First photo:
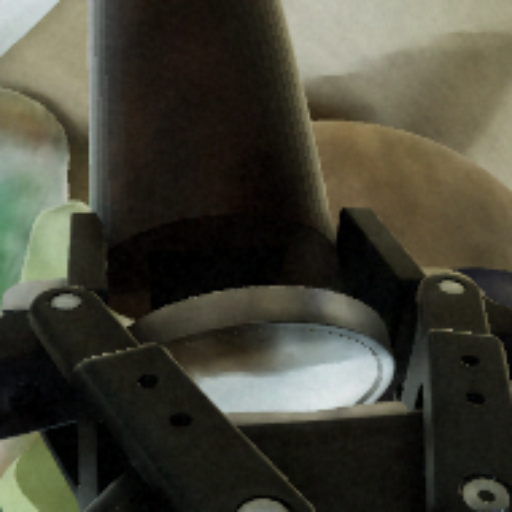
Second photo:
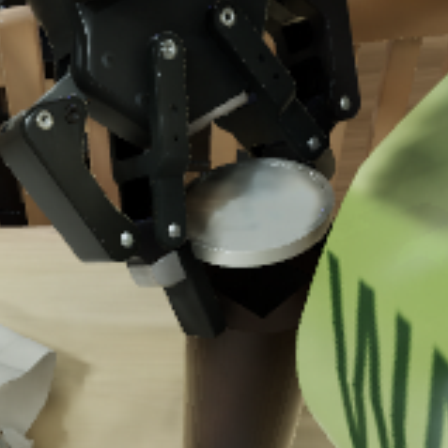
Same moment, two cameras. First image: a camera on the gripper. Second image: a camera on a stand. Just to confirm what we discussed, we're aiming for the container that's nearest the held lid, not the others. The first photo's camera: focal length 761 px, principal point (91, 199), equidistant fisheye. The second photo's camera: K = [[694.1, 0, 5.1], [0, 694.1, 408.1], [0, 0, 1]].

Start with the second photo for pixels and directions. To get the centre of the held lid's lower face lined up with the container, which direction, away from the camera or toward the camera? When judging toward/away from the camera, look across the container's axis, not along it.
Toward
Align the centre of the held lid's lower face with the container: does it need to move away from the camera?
No
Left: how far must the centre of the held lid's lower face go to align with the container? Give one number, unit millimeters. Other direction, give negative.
-6.1
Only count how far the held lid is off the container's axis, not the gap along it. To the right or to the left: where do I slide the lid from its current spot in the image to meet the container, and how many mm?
To the right, 6.1 mm
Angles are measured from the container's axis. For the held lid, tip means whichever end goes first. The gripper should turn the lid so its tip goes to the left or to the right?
So the tip goes to the left.
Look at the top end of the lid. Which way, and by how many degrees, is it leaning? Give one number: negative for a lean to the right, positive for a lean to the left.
+5.5°
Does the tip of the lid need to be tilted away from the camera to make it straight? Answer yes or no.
yes
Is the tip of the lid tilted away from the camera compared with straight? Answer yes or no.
no
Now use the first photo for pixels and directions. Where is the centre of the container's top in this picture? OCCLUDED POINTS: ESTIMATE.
(215, 280)
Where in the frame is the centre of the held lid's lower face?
(244, 364)
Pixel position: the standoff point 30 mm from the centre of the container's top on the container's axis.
(226, 412)
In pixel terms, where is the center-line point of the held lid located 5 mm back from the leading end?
(247, 387)
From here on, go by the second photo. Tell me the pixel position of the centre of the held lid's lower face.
(249, 218)
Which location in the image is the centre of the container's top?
(258, 280)
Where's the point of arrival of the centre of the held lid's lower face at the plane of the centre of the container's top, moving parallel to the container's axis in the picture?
(243, 264)
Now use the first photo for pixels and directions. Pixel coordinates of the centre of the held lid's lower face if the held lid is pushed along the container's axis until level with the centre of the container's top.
(233, 257)
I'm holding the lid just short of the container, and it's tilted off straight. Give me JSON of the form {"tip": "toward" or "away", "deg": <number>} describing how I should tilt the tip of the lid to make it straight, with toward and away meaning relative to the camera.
{"tip": "toward", "deg": 6.7}
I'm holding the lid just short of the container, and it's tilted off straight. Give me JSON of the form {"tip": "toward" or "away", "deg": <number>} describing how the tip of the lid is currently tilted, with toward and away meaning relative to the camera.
{"tip": "away", "deg": 6.7}
